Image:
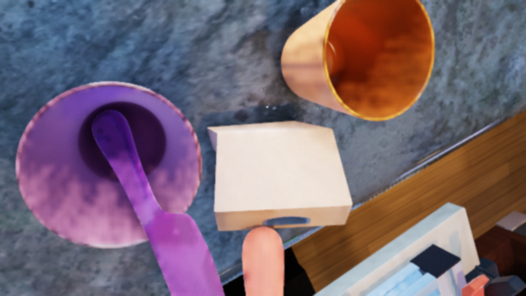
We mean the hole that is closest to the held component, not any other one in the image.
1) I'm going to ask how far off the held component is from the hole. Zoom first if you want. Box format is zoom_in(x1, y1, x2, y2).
zoom_in(190, 146, 340, 296)
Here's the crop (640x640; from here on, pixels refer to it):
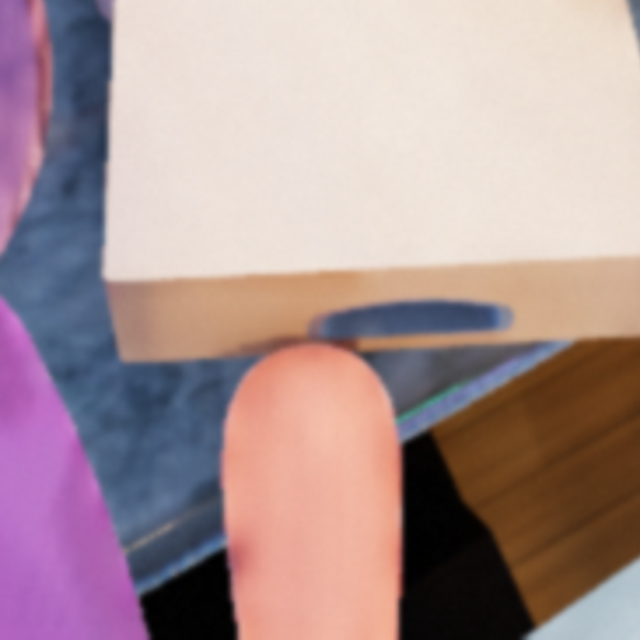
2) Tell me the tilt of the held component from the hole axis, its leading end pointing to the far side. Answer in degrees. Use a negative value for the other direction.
3
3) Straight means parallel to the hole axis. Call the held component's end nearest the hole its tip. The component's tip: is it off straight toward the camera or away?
Away, by 3°.
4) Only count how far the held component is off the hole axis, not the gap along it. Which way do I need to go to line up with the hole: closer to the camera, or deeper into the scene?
Closer to the camera.
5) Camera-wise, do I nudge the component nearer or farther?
nearer
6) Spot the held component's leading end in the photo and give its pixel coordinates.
[310, 352]
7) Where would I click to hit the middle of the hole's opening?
[411, 318]
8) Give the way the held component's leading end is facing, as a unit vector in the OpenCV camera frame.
[-0.04, -0.71, 0.70]
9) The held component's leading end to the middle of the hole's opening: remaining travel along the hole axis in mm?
1 mm
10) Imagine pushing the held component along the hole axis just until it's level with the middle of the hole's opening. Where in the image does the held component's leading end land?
[309, 343]
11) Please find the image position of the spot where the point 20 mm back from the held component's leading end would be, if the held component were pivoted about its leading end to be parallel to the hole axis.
[319, 500]
